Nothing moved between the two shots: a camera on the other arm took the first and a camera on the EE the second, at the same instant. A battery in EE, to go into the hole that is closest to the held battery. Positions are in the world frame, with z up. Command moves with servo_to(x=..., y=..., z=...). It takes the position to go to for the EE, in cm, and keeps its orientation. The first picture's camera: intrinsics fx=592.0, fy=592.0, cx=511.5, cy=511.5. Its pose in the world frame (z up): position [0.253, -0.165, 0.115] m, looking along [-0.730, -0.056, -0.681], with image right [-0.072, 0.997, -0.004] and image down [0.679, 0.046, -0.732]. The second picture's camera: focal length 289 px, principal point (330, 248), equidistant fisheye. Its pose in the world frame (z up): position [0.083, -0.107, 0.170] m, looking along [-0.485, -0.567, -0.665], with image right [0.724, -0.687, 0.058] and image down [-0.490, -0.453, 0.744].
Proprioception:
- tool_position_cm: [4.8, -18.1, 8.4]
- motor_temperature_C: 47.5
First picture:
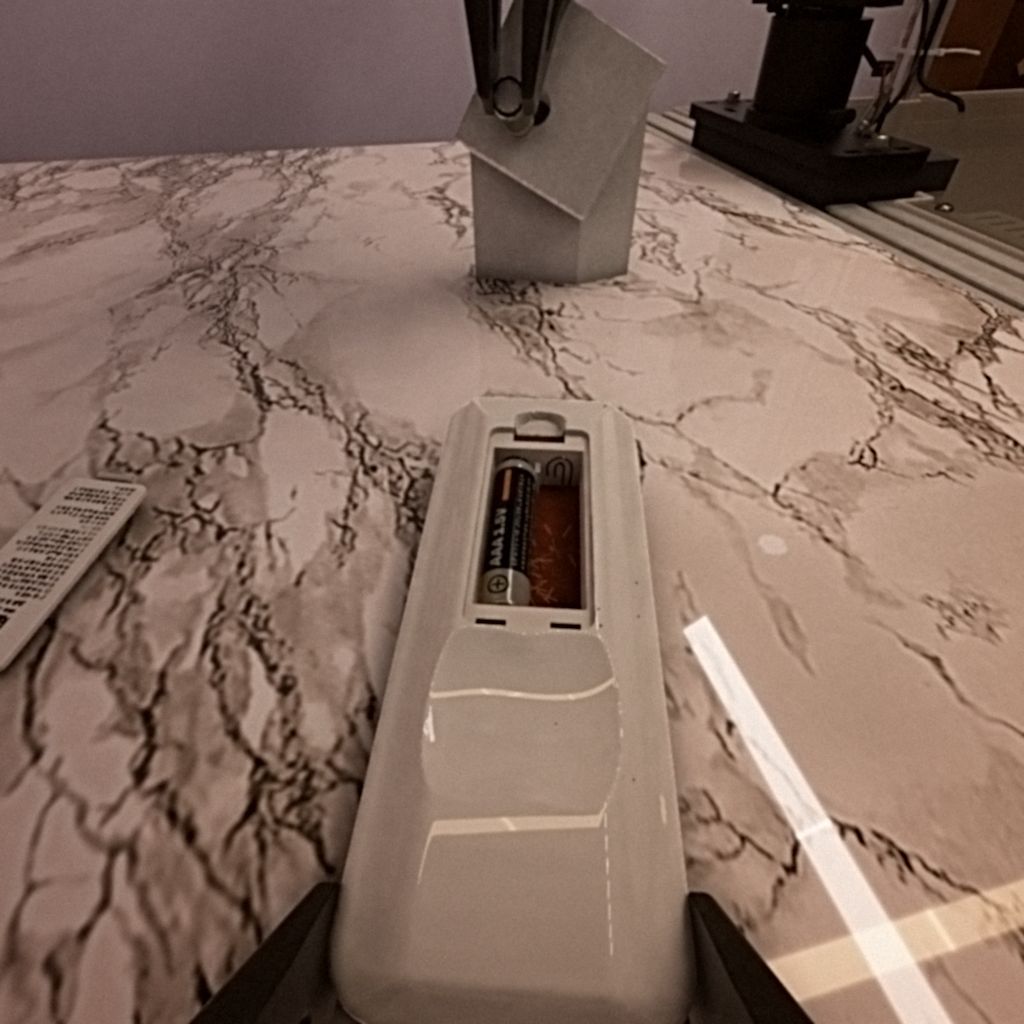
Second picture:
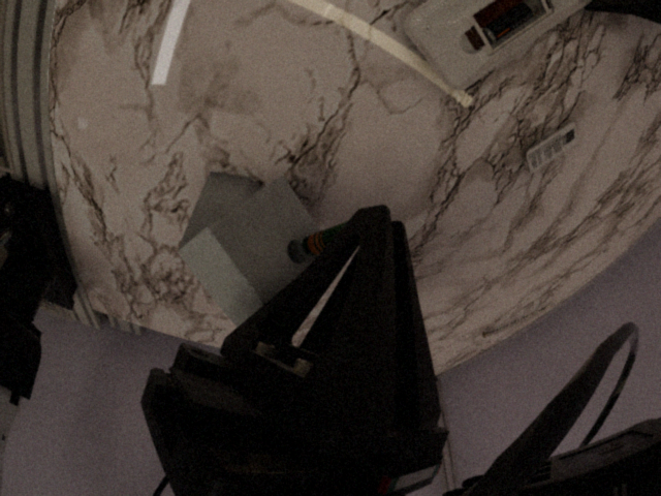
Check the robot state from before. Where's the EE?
[4.8, -18.1, 8.4]
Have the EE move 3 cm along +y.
servo_to(x=4.8, y=-15.1, z=8.4)
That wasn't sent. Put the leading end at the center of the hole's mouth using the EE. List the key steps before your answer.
Now at [4.8, -18.1, 8.4]
Move by [-0.3, 0.5, 0.4]
x: 4.8 - 0.3 = 4.5
y: -18.1 + 0.5 = -17.6
z: 8.4 + 0.4 = 8.8
Answer: servo_to(x=4.5, y=-17.6, z=8.8)
